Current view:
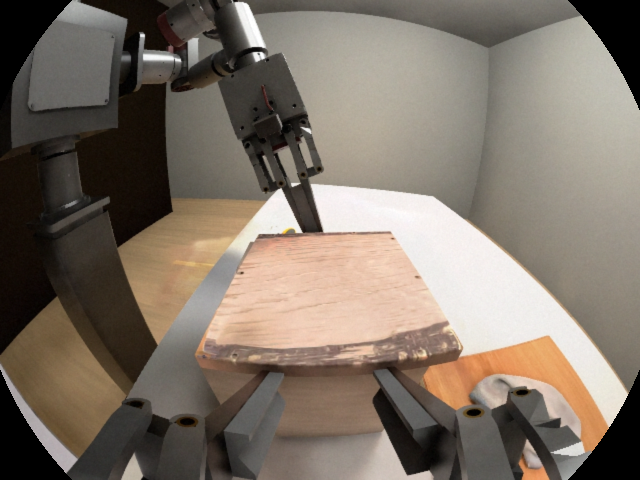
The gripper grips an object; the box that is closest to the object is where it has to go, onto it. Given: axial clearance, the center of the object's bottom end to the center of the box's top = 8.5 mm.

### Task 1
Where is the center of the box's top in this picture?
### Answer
x=314, y=287

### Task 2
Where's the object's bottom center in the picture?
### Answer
x=327, y=286

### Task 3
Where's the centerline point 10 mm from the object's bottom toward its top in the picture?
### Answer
x=326, y=276

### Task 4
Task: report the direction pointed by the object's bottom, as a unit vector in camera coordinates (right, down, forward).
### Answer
[0.03, 0.91, 0.41]

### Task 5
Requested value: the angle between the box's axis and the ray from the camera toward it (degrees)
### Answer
53 degrees

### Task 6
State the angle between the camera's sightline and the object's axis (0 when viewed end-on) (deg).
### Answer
54 degrees

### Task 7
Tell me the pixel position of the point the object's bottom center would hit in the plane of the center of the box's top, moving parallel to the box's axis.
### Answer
x=326, y=295

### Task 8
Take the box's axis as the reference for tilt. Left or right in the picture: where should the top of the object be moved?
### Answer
Right

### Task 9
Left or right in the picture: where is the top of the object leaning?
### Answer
Left

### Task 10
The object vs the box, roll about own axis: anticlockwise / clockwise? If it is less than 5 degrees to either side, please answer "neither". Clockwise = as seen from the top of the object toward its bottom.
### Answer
neither

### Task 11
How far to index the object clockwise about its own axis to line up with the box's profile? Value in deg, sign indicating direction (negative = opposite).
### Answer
-2

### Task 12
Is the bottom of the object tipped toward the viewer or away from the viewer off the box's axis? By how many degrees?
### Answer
toward, 1 degree

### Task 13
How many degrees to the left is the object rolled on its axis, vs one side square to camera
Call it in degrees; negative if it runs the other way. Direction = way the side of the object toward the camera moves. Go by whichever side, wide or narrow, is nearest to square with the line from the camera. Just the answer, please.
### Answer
-1

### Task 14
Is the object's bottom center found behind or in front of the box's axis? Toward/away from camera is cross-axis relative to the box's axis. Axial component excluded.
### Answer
in front

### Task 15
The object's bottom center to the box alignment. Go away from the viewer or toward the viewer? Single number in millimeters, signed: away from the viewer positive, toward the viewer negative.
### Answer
9
